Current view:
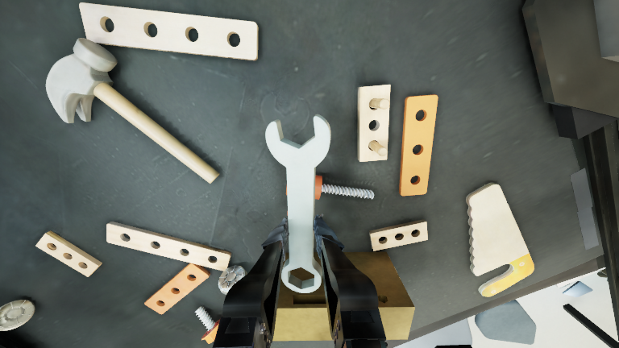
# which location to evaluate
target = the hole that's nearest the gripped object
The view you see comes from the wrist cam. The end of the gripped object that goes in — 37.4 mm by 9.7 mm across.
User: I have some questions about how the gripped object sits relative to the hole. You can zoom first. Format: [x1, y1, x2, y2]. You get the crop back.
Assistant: [180, 120, 400, 340]
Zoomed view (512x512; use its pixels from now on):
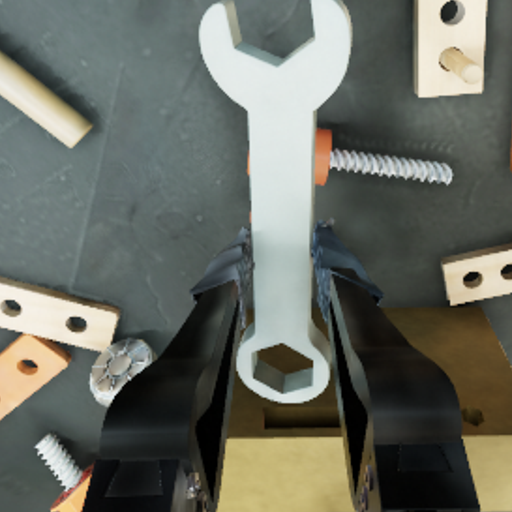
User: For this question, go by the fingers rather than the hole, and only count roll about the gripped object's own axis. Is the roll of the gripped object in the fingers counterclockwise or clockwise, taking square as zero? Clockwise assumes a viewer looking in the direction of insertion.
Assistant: clockwise
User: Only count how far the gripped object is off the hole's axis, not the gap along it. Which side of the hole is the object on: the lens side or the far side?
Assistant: the lens side
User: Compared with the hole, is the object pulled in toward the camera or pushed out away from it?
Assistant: Pulled in
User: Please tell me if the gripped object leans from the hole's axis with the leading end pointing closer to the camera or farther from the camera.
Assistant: farther
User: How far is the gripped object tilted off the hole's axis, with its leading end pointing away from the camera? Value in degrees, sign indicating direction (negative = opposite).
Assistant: 3.1
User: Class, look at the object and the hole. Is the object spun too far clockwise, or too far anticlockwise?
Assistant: clockwise
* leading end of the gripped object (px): (284, 392)
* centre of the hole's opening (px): (305, 417)
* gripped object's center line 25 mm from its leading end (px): (283, 347)
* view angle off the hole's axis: 39.0°
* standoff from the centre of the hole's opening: 20.7 mm
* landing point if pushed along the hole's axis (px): (285, 428)
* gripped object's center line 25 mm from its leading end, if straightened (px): (283, 344)
